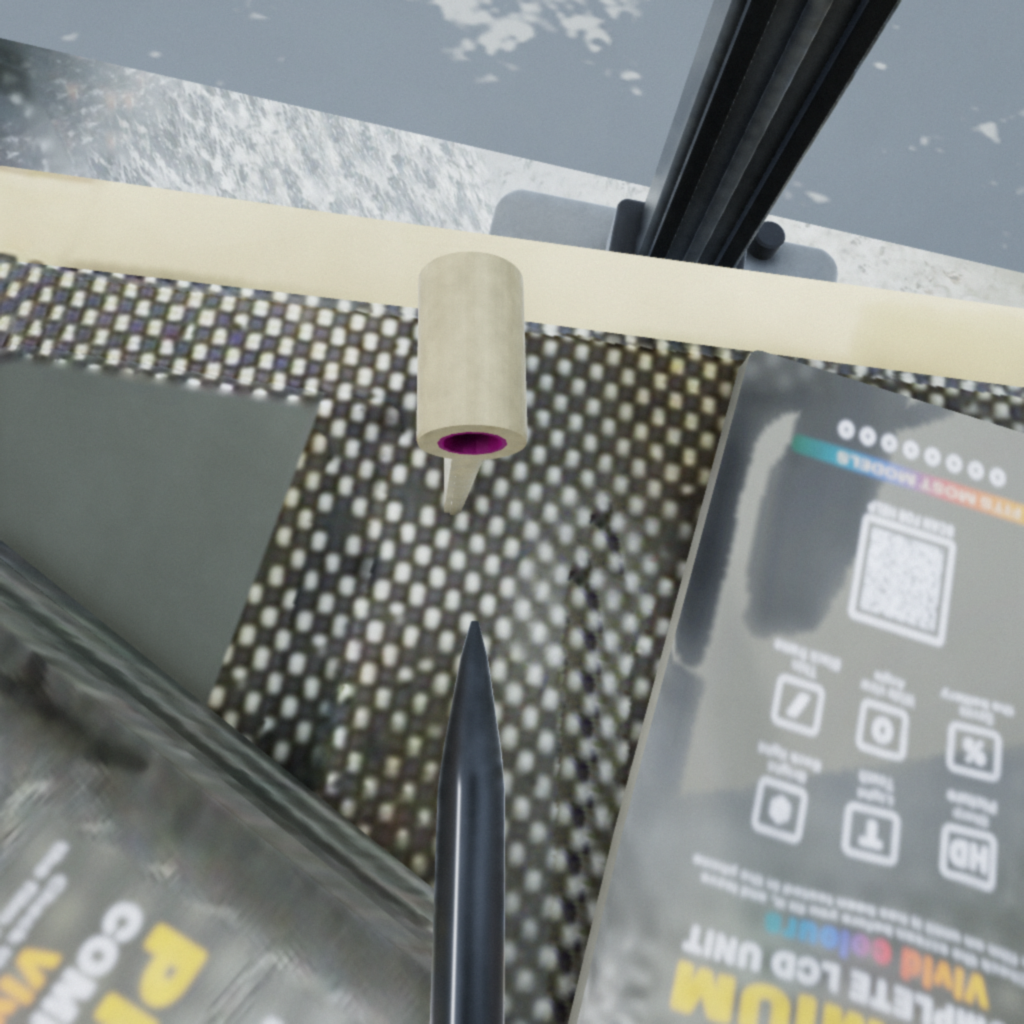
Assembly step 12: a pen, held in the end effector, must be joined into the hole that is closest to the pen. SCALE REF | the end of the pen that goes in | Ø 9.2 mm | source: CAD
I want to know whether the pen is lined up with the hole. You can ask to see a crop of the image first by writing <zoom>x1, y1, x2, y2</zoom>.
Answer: <zoom>160, 370, 710, 920</zoom>
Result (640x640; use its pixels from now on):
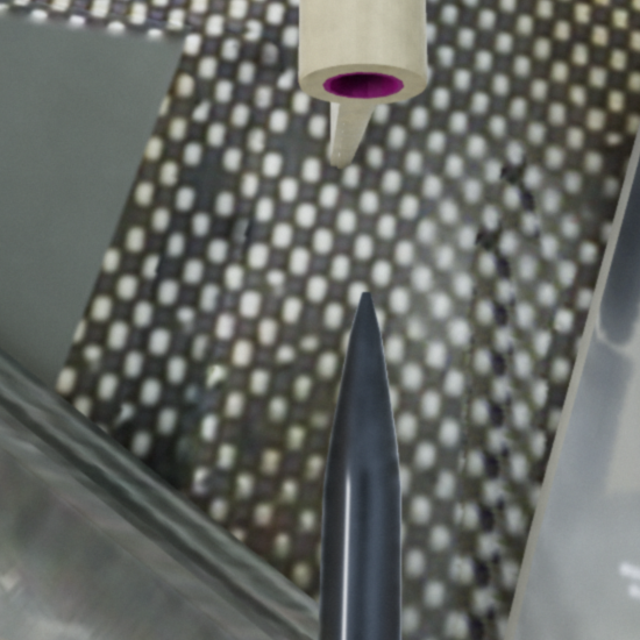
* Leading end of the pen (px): [366, 292]
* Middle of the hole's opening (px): [363, 86]
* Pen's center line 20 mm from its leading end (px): [362, 462]
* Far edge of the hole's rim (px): [363, 97]
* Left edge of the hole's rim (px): [327, 86]
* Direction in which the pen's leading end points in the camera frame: [0.00, -0.95, 0.32]
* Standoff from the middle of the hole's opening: 30 mm
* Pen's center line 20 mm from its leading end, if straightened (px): [367, 460]
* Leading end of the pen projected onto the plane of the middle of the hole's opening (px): [364, 71]

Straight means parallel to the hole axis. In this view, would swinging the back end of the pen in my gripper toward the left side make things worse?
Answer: Yes

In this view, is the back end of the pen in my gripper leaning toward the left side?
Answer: Yes

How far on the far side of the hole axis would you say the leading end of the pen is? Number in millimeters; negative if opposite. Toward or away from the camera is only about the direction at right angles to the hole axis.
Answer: -6

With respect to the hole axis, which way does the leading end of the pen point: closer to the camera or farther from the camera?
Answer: Farther

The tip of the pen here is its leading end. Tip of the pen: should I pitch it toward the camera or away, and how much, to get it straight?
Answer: Toward, 6°
